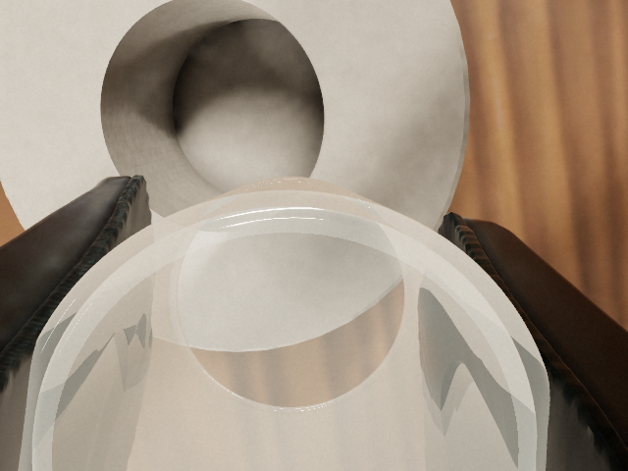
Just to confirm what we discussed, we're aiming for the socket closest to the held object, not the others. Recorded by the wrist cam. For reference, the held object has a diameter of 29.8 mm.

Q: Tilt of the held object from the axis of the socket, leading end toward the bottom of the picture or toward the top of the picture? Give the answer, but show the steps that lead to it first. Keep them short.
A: Leading end at [291, 297]
30 mm back along its center line: [289, 390]
If it were straight, that would be at [212, 433]
The difference has a component of 44.6 px toward the top of the picture
At about 12.28 px/mm, that's 44.6 / 12.28 = 3.6 mm
Its back end leans asin(3.6 / 30) = 7° that way, so its leading end points toward the bottom of the picture
=> Down

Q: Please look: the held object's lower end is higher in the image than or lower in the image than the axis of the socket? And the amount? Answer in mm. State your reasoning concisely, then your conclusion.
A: Leading end at [291, 297], socket at [209, 118]
Gap along the axis ≈ 8.6 mm
Pushed straight in, it lands at [303, 276]
Its miss has a component of 155.3 px toward the bottom of the picture
Scale that way ≈ 7.32 px/mm
Offset = 155.3 / 7.32 = 21.2 mm
=> Lower, 21.2 mm

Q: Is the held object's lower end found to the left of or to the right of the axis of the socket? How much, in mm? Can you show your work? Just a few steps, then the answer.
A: Leading end at [291, 297], socket at [209, 118]
Gap along the axis ≈ 8.6 mm
Pushed straight in, it lands at [303, 276]
Its miss has a component of 91.0 px right
Scale that way ≈ 7.22 px/mm
Offset = 91.0 / 7.22 = 12.6 mm
=> Right, 12.6 mm

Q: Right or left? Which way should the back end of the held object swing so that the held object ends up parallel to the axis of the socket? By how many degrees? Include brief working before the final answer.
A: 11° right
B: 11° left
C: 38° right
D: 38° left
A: Leading end at [291, 297]
30 mm back along its center line: [289, 390]
If it were straight, that would be at [212, 433]
The difference has a component of 75.9 px right
At about 13.3 px/mm, that's 75.9 / 13.3 = 5.7 mm
Its back end leans asin(5.7 / 30) = 11° that way, so its leading end points left
=> B

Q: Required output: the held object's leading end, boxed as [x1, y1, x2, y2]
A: [170, 177, 411, 412]

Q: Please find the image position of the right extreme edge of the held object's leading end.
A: [411, 299]

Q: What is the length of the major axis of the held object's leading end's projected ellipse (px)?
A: 242 px

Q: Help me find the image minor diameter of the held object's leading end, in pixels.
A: 235 px

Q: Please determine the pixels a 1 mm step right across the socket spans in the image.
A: 7.3

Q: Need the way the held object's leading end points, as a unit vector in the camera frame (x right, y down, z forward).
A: [-0.03, -0.12, 0.99]

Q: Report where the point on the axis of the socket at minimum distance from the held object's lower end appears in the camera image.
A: [185, 121]

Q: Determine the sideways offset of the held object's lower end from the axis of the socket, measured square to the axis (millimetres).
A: 24.7 mm
